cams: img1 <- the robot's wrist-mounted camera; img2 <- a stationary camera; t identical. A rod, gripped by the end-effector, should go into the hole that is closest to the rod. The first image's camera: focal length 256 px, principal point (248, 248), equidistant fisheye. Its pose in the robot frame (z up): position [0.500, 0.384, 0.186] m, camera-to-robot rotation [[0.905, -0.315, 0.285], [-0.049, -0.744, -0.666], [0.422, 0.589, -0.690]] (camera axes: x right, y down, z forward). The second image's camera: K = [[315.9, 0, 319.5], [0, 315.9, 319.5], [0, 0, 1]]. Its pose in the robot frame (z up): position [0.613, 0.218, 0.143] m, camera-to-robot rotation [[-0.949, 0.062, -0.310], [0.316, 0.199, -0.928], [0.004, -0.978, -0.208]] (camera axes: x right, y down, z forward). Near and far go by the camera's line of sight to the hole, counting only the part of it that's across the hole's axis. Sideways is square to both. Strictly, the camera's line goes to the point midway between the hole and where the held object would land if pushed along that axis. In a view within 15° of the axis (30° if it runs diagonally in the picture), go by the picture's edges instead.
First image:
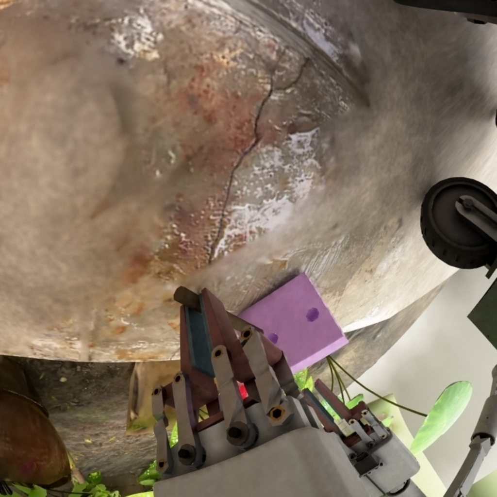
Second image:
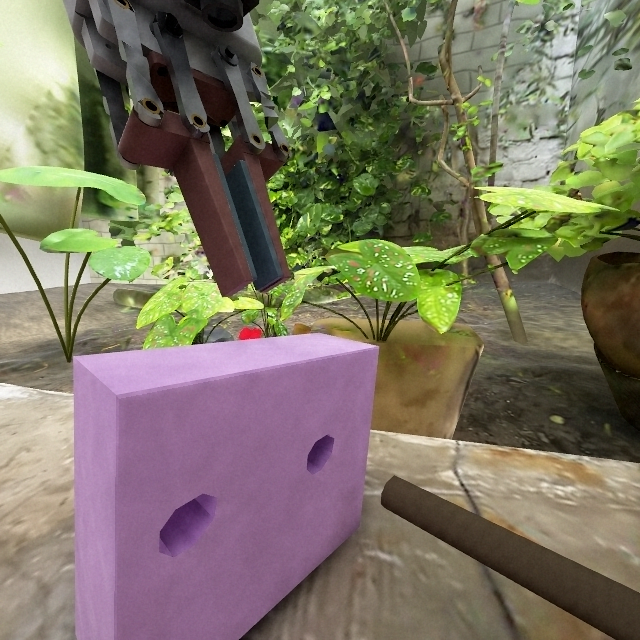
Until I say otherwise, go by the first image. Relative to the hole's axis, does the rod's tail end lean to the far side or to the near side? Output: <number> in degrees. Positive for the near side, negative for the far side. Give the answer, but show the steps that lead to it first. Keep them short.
If it were straight, the rod would be seen about 31° from end-on
It's seen about 27° from end-on
Its tail end leans 31 - 27 = 4° to the near side, so its leading end points to the far side
Answer: 4
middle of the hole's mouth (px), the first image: (271, 339)
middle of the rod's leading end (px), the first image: (259, 334)
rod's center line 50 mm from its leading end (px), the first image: (237, 323)
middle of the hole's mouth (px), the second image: (321, 453)
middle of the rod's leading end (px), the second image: (389, 490)
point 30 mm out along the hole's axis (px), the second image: (383, 488)
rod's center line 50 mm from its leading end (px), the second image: (567, 583)
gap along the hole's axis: 32.4 mm
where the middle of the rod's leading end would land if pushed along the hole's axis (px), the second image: (321, 453)
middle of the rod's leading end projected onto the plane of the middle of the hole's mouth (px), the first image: (271, 339)
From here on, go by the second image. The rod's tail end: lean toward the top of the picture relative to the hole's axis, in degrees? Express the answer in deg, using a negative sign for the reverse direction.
1
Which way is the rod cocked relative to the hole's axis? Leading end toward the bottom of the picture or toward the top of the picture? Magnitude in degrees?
down, 1 degree
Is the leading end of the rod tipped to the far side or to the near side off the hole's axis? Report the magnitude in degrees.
far side, 4 degrees
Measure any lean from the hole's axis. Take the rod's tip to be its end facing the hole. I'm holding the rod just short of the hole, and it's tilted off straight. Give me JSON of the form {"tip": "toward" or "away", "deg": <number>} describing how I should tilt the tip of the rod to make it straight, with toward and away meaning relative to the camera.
{"tip": "toward", "deg": 4}
